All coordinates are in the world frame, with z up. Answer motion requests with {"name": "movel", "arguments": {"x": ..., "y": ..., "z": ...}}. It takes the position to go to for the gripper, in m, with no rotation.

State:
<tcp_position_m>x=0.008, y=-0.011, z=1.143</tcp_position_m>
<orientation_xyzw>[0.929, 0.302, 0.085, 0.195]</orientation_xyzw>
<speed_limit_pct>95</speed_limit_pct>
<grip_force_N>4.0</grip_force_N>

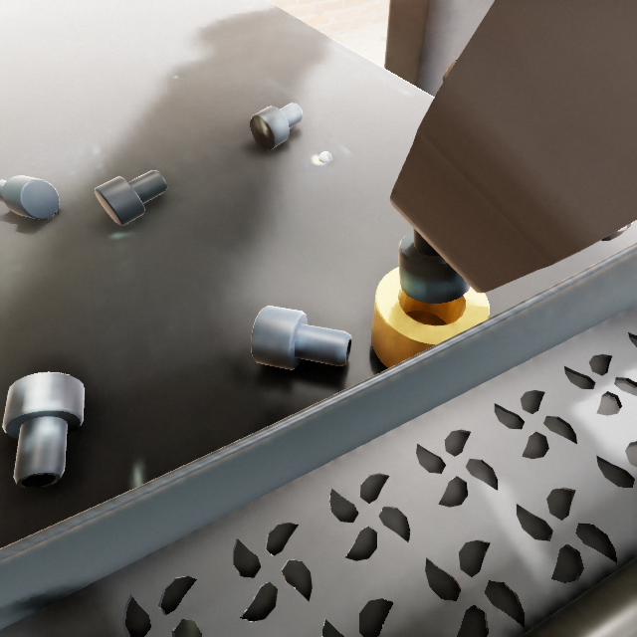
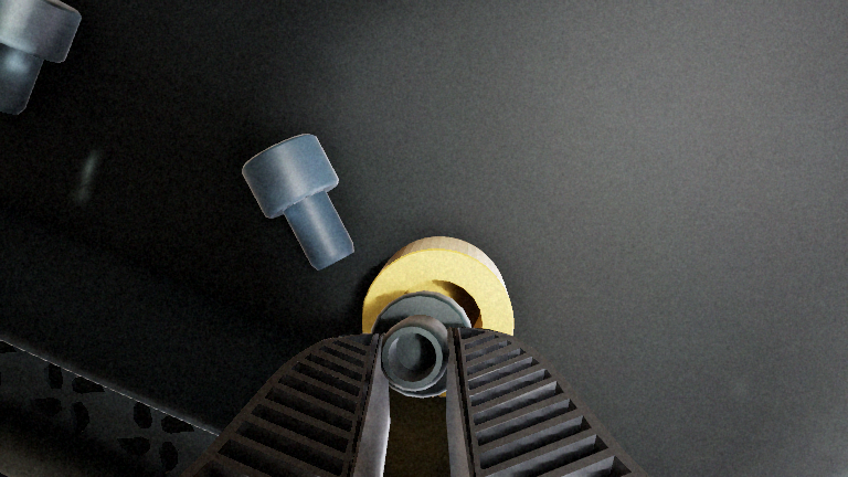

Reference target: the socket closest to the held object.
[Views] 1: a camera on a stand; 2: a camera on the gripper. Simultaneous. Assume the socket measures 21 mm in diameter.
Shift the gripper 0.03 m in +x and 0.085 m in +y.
{"name": "movel", "arguments": {"x": 0.038, "y": 0.074, "z": 1.143}}

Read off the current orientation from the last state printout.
[0.929, 0.302, 0.085, 0.195]
